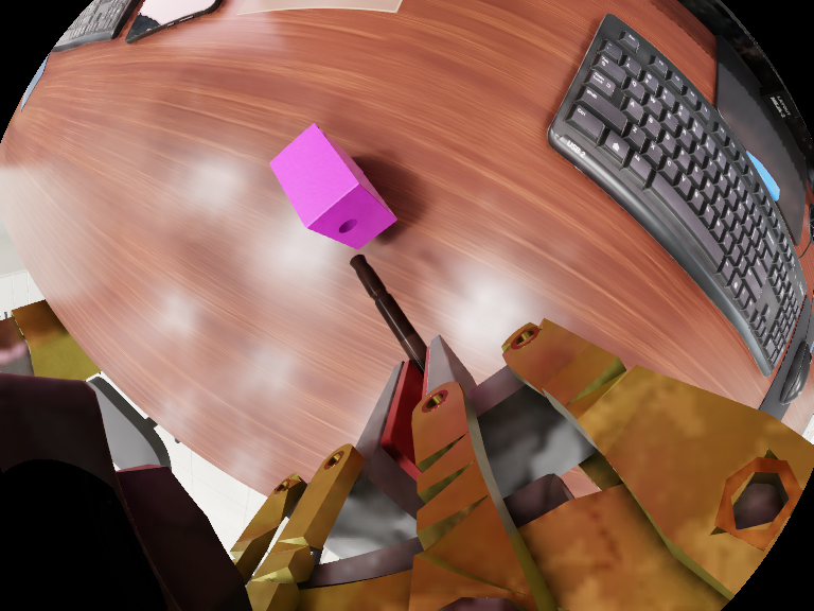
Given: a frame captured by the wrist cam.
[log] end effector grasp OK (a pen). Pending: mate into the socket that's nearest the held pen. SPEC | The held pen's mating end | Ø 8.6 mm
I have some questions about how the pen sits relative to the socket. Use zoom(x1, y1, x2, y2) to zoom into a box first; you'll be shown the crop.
zoom(270, 180, 410, 320)
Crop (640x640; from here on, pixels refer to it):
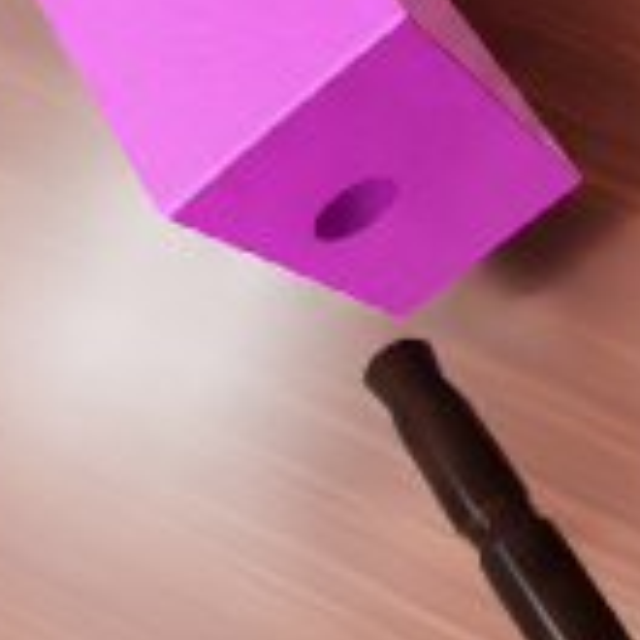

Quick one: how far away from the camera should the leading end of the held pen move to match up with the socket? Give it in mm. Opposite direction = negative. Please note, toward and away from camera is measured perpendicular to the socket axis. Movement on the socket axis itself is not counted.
-0.1

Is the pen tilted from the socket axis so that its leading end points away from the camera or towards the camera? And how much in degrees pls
Away, 8°

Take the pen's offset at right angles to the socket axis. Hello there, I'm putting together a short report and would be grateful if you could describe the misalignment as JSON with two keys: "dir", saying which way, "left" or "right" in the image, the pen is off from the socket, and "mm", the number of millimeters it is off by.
{"dir": "left", "mm": 5.1}

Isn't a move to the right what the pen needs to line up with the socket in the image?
Yes

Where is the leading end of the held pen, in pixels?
(393,360)

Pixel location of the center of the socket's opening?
(355,209)

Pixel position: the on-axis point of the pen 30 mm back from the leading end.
(550,597)

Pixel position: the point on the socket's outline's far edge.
(366,227)

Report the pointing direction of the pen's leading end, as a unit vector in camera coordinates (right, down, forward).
[-0.55, -0.79, 0.27]

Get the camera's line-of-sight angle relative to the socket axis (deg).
63°

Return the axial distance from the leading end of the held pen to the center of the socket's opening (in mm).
16.6 mm

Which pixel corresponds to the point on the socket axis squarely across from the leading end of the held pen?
(436,331)

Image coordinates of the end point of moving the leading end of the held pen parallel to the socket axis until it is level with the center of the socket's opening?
(314,236)
